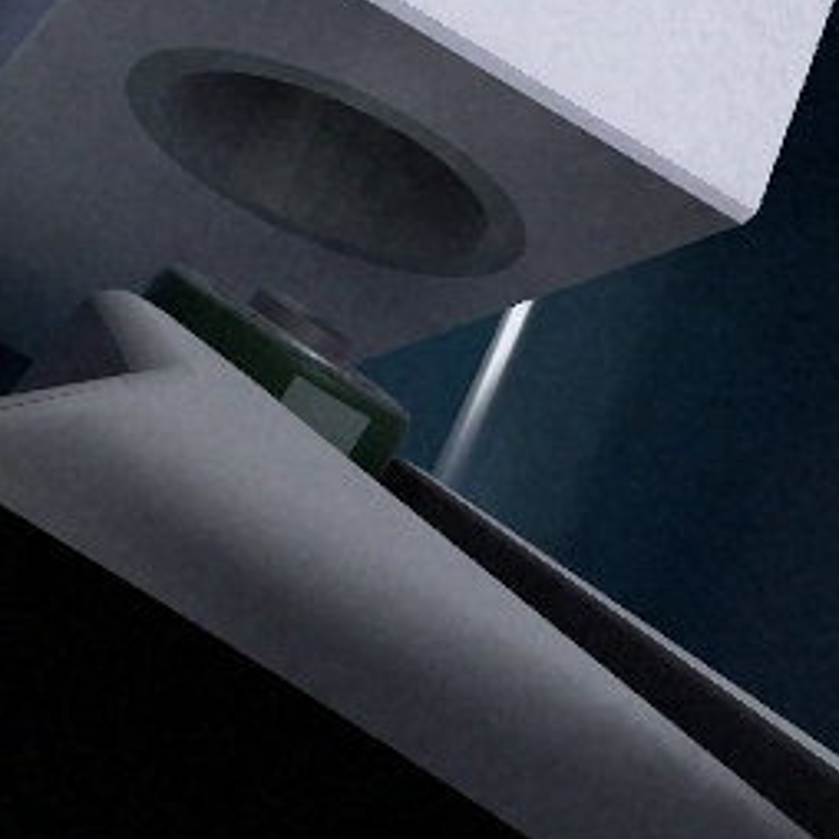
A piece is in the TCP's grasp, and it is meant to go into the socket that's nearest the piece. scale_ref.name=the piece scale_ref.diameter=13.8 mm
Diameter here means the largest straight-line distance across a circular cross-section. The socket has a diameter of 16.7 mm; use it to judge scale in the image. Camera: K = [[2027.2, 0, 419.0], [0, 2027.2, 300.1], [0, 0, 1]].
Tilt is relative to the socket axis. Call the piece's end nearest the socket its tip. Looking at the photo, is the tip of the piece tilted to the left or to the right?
To the right.
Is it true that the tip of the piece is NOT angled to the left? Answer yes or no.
yes
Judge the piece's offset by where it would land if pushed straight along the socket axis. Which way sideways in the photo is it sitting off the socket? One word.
right
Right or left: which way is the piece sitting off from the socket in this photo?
right
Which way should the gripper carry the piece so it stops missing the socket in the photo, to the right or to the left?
It should carry it to the left.
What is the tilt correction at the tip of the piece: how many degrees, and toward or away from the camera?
20° away from the camera
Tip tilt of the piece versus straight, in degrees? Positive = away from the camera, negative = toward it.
-20°
